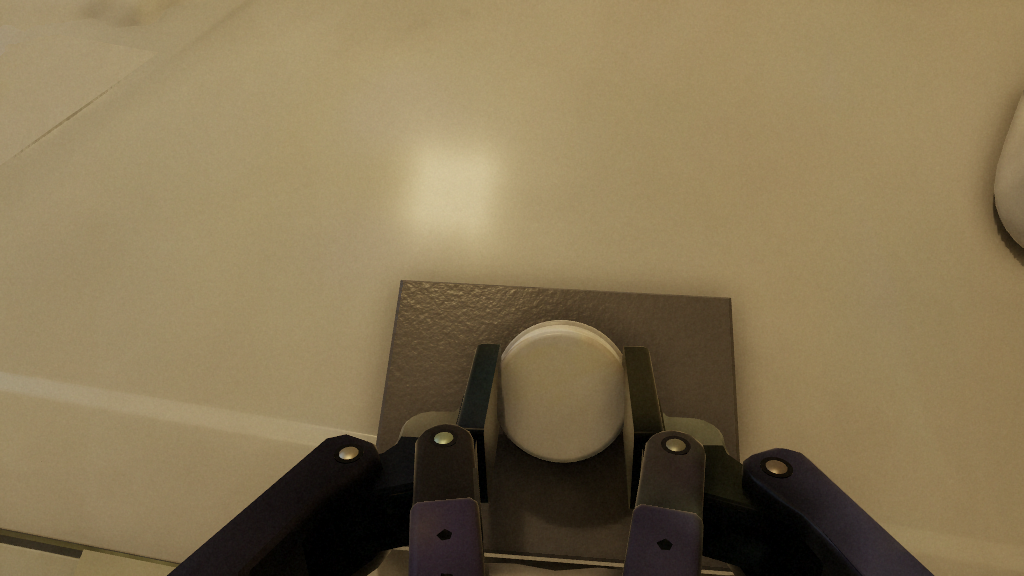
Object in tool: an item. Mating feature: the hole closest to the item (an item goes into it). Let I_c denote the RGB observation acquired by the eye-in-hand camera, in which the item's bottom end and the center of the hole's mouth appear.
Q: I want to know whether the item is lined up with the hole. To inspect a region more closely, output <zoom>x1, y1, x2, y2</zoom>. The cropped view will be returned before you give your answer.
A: <zoom>400, 280, 680, 560</zoom>
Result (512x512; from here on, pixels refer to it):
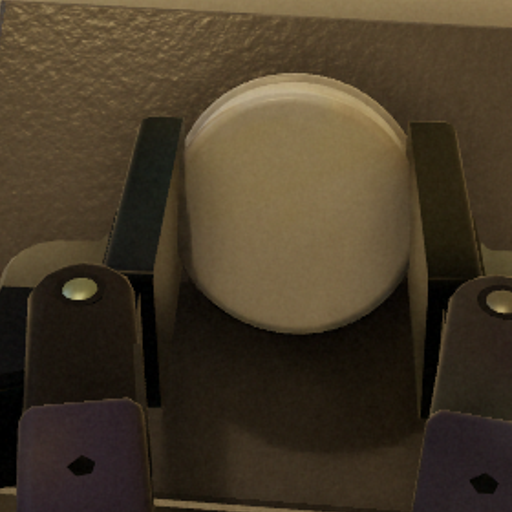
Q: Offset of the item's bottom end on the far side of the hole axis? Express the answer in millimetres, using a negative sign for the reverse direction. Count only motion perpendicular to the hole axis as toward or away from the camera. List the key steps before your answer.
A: Lower end at [297, 191], hole at [295, 208]
Gap along the axis ≈ 8.3 mm
Pushed straight in, it lands at [296, 206]
Its miss has a component of 2.4 px away from the camera
Scale that way ≈ 6.14 px/mm
Offset = 2.4 / 6.14 = 0.4 mm
Answer: 0.4
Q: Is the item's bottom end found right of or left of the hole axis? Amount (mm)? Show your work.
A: Lower end at [297, 191], hole at [295, 208]
Gap along the axis ≈ 8.3 mm
Pushed straight in, it lands at [296, 206]
Its miss has a component of 0.2 px right
Scale that way ≈ 6.34 px/mm
Offset = 0.2 / 6.34 = 0.0 mm
Answer: 0.0 mm
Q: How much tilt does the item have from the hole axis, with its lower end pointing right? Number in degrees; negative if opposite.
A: 0
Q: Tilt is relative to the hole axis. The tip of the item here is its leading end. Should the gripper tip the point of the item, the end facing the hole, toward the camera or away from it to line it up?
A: Toward the camera
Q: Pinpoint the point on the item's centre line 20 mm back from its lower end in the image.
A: [295, 214]
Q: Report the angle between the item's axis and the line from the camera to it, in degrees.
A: 9°
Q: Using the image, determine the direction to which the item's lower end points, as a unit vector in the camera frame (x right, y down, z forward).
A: [0.09, -0.02, 1.00]
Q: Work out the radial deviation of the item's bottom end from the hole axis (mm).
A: 0.4 mm
